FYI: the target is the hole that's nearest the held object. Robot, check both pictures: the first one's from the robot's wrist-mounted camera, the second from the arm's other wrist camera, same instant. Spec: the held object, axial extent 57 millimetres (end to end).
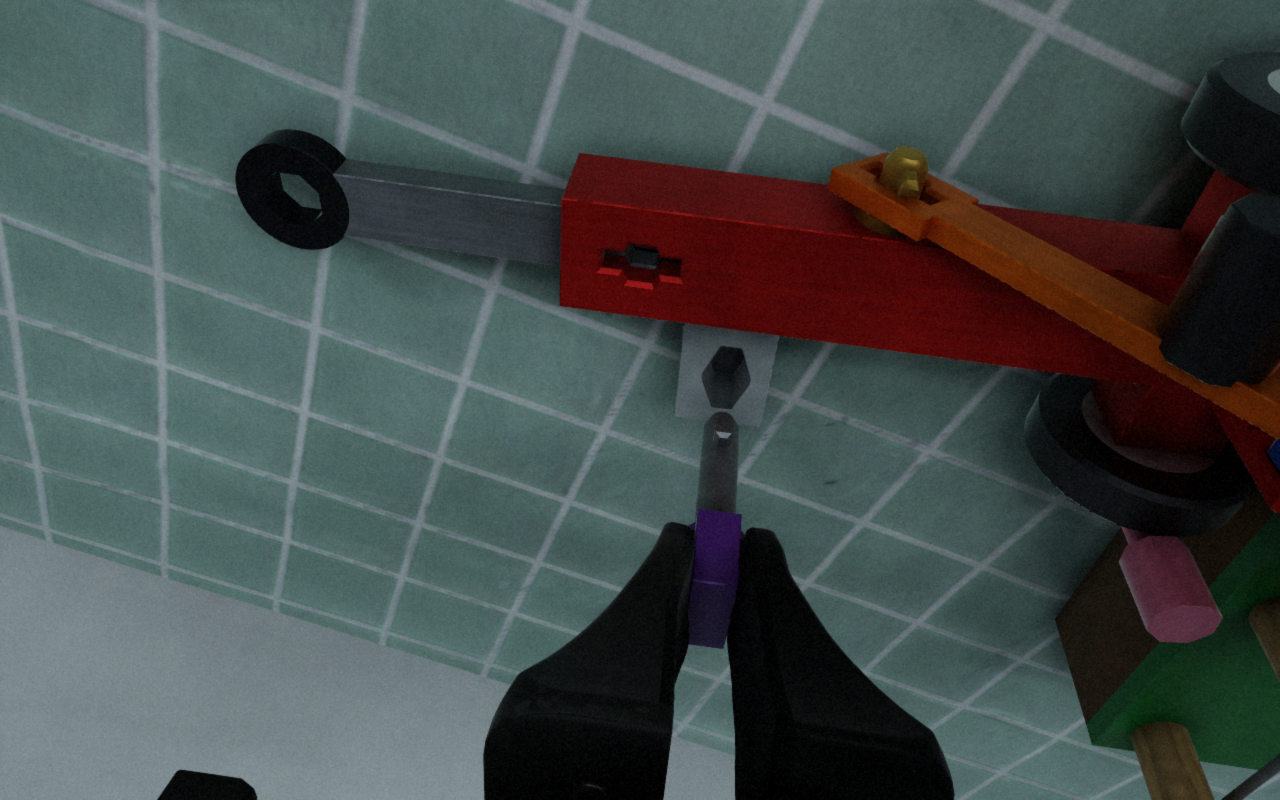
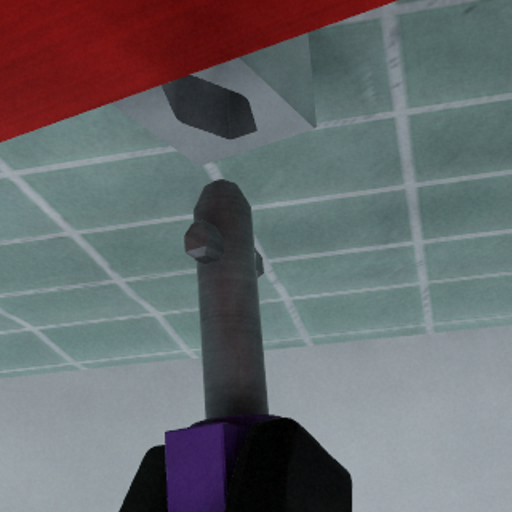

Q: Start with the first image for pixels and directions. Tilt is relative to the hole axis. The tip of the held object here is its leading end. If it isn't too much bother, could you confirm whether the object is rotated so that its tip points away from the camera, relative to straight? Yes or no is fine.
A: No
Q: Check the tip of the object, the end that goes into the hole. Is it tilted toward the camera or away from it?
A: Toward the camera
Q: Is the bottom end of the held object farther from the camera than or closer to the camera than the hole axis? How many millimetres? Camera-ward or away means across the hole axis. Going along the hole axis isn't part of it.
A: farther, 2.1 mm
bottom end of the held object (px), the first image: [722, 415]
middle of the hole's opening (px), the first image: [726, 378]
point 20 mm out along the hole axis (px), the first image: [722, 432]
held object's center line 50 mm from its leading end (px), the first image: [710, 588]
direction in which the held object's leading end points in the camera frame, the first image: [0.12, -0.70, 0.71]
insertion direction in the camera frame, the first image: [0.12, -0.66, 0.75]
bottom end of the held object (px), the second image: [220, 181]
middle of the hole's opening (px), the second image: [211, 109]
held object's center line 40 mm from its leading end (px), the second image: [239, 442]
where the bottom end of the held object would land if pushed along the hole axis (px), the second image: [217, 115]
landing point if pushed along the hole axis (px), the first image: [724, 384]
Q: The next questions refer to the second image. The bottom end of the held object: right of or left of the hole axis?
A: right
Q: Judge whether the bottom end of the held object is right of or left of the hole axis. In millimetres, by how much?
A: right, 0.9 mm
